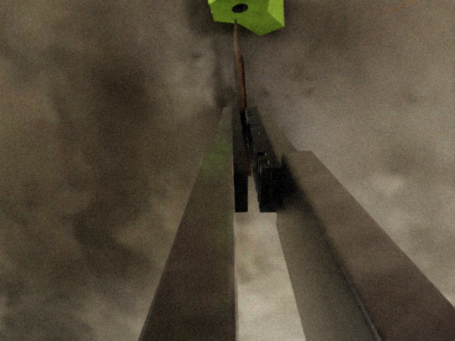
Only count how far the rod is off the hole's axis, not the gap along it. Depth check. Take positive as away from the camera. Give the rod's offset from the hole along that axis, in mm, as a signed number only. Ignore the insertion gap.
+1.9
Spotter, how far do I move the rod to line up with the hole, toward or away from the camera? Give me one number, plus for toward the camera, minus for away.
+1.9 mm
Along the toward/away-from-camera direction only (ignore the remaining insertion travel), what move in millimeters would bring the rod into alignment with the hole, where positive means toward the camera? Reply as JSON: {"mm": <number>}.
{"mm": 1.9}
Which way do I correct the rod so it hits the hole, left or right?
right
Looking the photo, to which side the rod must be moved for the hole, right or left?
Right
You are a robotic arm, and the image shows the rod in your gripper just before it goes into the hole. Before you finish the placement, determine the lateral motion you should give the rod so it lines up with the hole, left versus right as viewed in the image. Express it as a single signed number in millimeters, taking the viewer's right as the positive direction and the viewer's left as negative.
+2.1 mm
